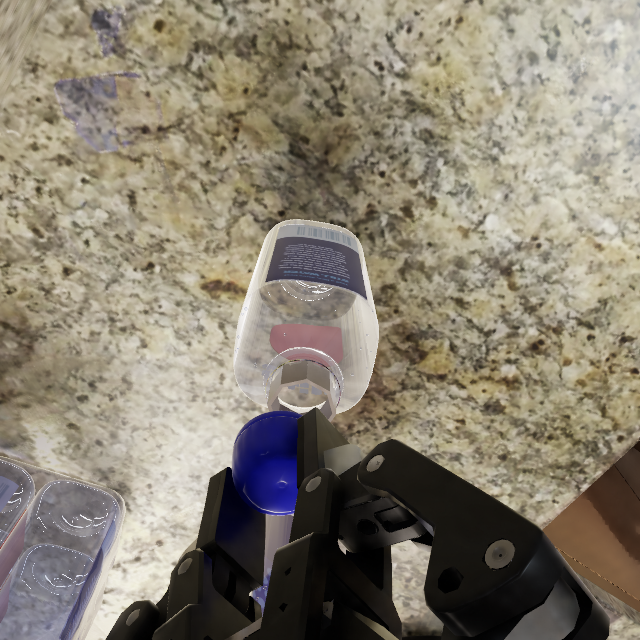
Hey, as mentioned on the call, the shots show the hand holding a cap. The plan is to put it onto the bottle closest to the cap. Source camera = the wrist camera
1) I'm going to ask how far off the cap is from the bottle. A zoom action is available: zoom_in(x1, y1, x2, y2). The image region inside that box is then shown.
zoom_in(150, 320, 360, 530)
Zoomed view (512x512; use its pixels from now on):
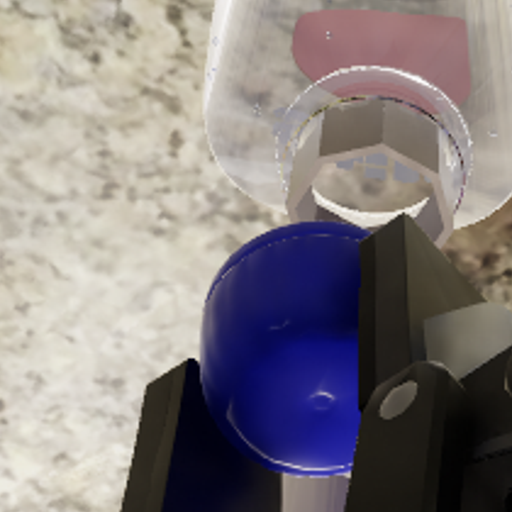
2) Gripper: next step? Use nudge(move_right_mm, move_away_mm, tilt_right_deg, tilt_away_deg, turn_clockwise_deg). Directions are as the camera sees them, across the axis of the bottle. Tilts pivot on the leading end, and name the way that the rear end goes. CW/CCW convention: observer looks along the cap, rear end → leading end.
nudge(7.1, 0.0, -6, -4, 0)
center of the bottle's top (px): (370, 218)
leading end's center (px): (315, 306)
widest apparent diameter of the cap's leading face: 220 px
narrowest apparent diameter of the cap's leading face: 175 px
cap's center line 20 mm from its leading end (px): (320, 402)
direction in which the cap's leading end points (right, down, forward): [-0.10, -0.45, 0.89]
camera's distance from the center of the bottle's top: 24.2 cm
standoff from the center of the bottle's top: 2.5 cm
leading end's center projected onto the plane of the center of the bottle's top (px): (325, 215)
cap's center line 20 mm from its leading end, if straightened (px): (305, 394)
